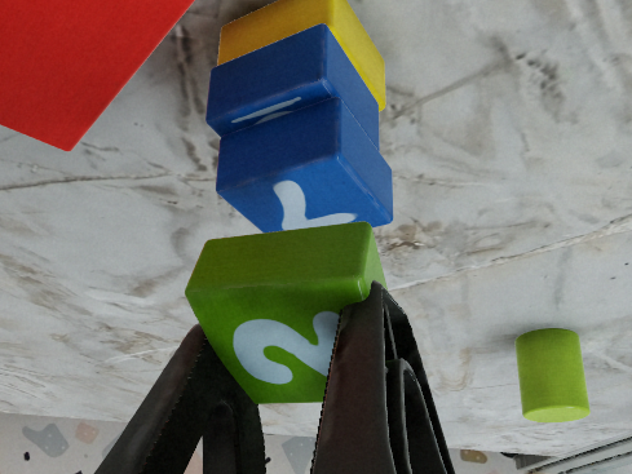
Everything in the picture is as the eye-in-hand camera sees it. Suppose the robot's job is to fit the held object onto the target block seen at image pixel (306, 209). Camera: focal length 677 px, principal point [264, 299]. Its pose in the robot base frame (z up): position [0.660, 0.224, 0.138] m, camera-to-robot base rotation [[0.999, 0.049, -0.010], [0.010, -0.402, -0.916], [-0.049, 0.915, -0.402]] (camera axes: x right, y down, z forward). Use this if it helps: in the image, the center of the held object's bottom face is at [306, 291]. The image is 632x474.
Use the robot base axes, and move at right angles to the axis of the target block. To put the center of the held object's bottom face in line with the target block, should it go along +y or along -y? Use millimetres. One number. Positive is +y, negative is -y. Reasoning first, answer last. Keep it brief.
Move right ≈ -0.4 mm, along [1.00, 0.05, 0.00]
Move to the far side ≈ 12.7 mm, along [0.05, -1.00, 0.00]
y: -0.4 × 0.05 + 12.7 × -1.0 = -12.7 mm
So: -12.7
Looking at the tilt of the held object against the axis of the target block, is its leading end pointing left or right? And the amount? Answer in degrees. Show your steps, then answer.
Leading end at [306, 291]
10 mm back along its center line: [296, 332]
If it were straight, that would be at [305, 345]
The difference has a component of 9.0 px left
At about 5.99 px/mm, that's 9.0 / 5.99 = 1.5 mm
Its back end leans asin(1.5 / 10) = 9° that way, so its leading end points right
So: Right, 9 degrees
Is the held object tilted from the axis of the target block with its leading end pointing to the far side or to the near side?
Far side
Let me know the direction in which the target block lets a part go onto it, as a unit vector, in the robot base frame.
[0.00, 0.00, -1.00]
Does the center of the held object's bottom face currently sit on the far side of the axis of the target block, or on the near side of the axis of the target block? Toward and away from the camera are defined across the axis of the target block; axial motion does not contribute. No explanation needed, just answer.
Near side
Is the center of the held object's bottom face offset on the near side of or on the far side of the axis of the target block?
Near side
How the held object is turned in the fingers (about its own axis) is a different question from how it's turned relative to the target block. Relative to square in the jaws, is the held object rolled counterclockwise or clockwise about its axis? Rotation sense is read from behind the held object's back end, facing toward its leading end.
Clockwise
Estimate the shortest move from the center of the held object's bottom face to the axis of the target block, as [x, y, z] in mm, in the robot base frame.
[0.3, -12.7, 0.0]
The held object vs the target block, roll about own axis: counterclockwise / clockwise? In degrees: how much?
Clockwise, 11 degrees
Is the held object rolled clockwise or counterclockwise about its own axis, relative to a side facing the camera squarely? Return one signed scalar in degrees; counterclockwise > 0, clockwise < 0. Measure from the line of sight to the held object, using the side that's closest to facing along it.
25
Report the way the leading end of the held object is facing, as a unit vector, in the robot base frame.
[0.17, -0.36, -0.92]
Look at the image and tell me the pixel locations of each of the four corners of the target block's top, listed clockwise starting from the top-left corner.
[212, 193], [337, 154], [396, 224], [283, 252]
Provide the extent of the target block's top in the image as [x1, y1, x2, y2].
[212, 154, 396, 252]
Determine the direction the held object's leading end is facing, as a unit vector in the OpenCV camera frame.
[0.21, -0.69, 0.69]
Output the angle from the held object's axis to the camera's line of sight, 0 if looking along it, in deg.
45 degrees
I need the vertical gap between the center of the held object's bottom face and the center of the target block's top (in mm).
24.4 mm
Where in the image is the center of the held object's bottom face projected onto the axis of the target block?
[303, 318]
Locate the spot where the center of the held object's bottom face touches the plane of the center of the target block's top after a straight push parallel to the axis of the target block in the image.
[309, 174]
